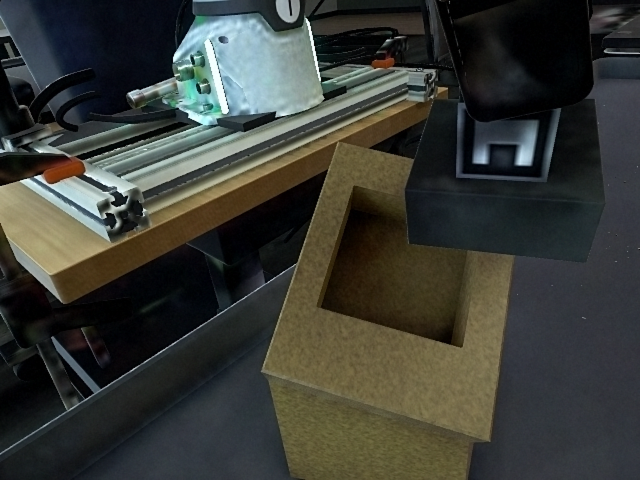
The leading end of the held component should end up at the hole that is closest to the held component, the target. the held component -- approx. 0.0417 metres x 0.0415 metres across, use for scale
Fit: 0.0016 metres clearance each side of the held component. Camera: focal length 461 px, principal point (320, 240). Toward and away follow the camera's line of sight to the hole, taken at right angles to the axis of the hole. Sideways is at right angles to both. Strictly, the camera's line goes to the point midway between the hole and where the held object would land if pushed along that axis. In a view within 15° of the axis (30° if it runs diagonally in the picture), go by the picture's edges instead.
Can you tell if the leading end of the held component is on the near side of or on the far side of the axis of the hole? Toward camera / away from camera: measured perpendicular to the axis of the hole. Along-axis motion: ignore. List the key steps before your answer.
Leading end at (498, 199), hole at (403, 260)
Gap along the axis ≈ 24.3 mm
Pushed straight in, it lands at (472, 235)
Its miss has a component of 54.3 px to the far side
Scale that way ≈ 2.8 px/mm
Offset = 54.3 / 2.8 = 19.4 mm
=> Far side
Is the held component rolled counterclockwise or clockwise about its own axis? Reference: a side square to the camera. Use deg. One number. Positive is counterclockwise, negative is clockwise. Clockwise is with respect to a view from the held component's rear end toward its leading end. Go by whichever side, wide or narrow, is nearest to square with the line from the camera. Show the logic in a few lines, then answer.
Across its leading end, its midline runs from (422, 193) to (583, 205)
Square to the camera, that would run from (421, 194) to (583, 204)
So it's rolled about 0°
=> 0
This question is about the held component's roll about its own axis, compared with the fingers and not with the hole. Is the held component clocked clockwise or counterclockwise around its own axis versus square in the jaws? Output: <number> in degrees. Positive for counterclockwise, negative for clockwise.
1
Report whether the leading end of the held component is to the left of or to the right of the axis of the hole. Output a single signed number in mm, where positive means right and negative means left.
14.7
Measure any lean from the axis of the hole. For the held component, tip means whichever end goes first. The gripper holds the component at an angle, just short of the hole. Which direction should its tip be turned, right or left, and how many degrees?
Left, 20 degrees
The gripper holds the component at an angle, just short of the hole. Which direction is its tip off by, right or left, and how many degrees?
Right, 20 degrees
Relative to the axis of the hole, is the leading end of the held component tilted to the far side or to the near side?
Near side
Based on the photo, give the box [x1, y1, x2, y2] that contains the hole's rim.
[316, 184, 484, 348]
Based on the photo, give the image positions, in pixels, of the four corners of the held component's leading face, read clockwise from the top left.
(433, 151), (580, 157), (587, 264), (407, 244)
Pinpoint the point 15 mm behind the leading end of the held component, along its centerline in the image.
(503, 154)
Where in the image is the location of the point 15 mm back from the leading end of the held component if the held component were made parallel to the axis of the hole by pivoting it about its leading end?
(519, 169)
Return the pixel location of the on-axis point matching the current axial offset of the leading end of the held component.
(418, 226)
